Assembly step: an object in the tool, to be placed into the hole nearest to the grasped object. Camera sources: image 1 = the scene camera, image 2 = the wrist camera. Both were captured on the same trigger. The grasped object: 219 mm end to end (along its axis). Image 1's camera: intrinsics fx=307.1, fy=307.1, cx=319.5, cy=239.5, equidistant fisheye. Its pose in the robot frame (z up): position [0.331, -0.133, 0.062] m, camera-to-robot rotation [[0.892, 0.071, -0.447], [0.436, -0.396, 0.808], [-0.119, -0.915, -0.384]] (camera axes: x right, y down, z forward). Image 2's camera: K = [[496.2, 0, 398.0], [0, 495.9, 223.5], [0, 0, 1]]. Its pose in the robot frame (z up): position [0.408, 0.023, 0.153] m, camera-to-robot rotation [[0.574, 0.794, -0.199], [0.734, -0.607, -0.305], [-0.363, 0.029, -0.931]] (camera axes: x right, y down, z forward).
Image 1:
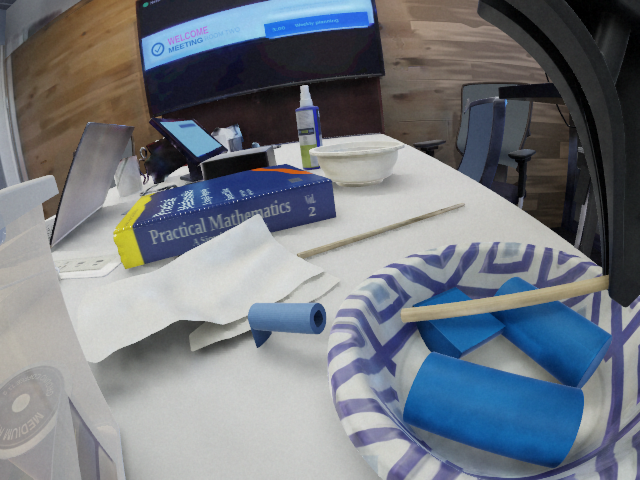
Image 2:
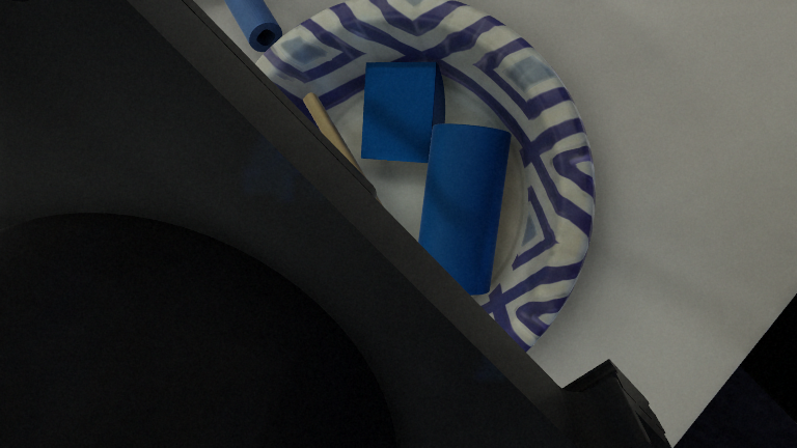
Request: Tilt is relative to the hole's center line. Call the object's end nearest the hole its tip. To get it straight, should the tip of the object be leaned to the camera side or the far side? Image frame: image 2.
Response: Lean it 4° to the camera side.

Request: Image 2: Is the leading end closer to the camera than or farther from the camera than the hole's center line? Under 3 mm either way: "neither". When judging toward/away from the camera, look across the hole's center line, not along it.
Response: neither

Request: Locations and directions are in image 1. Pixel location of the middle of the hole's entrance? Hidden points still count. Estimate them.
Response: (318, 318)

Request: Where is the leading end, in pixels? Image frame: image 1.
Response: (402, 315)

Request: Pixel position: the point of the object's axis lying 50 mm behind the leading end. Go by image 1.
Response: (523, 299)

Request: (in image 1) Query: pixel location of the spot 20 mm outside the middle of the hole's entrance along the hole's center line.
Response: (357, 319)

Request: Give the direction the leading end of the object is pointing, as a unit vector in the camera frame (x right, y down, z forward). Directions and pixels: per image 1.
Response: [-0.83, 0.19, 0.52]

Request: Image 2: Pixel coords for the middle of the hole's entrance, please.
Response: (266, 37)

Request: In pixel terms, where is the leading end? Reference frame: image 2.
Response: (309, 98)

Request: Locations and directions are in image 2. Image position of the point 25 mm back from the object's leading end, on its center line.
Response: (336, 141)

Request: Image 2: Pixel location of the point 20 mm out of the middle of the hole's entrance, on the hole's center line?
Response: (285, 69)

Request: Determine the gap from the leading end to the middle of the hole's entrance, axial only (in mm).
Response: 39.6 mm

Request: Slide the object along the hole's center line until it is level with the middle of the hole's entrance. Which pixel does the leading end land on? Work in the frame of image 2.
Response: (270, 33)

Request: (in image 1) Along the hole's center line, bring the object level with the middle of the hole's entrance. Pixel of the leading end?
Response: (321, 316)

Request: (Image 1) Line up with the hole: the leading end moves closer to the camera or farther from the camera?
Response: Closer

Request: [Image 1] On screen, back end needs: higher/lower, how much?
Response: Lower, 4°

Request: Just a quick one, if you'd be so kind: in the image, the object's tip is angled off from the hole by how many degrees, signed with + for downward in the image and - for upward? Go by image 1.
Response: +4°
